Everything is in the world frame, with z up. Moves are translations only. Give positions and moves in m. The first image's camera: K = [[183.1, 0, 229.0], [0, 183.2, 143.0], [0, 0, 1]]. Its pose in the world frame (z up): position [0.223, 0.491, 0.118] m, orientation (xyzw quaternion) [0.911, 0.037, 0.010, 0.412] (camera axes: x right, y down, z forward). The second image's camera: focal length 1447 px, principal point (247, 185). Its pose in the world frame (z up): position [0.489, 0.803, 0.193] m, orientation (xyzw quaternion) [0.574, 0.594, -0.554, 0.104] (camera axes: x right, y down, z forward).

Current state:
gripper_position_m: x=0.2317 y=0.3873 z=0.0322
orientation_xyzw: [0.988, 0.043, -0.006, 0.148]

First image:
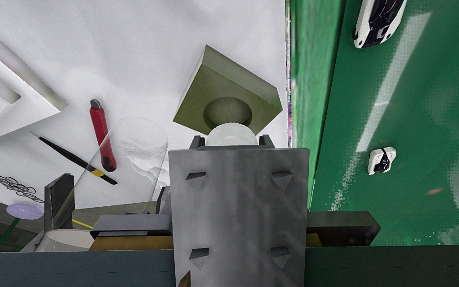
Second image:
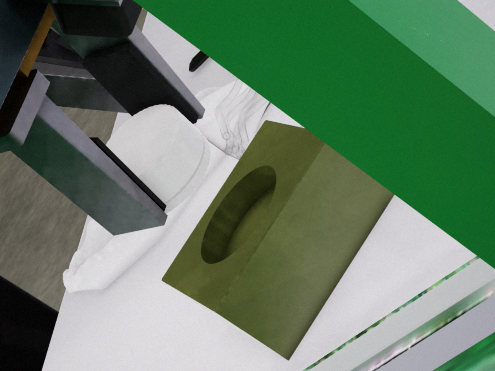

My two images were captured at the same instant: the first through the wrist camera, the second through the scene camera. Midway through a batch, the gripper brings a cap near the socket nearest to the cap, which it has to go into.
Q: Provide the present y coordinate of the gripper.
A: 0.3873
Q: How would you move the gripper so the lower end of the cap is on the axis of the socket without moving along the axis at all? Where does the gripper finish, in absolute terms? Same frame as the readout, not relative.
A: x=0.2282 y=0.3877 z=0.0322
